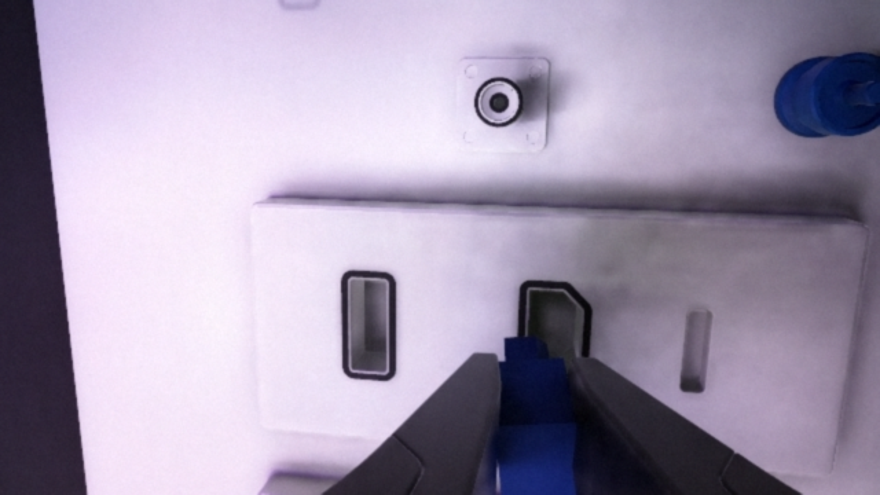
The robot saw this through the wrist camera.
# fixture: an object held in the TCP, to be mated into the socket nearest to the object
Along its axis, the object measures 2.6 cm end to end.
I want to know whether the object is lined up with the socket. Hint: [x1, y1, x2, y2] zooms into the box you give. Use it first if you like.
[350, 170, 670, 490]
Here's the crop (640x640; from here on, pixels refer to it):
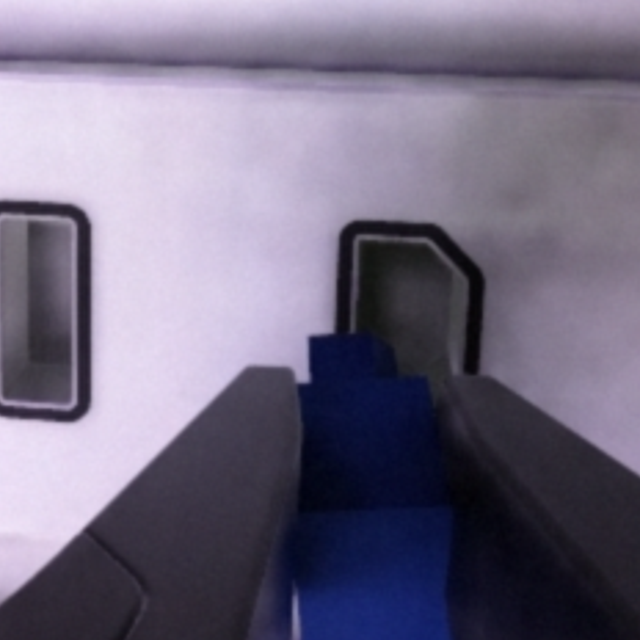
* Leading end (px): (354, 404)
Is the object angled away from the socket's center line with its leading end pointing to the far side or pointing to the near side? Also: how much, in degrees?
15 deg to the near side
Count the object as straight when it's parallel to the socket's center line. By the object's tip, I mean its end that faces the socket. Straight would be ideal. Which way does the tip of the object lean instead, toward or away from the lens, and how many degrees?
Toward the lens, 15°
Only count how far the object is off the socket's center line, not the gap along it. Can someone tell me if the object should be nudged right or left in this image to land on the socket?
It should be nudged right.
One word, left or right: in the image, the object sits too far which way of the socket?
left
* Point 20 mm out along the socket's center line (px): (416, 416)
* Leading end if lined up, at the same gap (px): (408, 347)
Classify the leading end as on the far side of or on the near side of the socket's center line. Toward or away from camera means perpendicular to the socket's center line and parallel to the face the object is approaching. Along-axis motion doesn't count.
Far side
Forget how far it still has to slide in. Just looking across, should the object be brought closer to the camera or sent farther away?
closer
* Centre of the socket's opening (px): (407, 334)
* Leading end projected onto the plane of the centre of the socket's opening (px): (354, 390)
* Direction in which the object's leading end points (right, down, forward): [0.06, -0.44, 0.89]
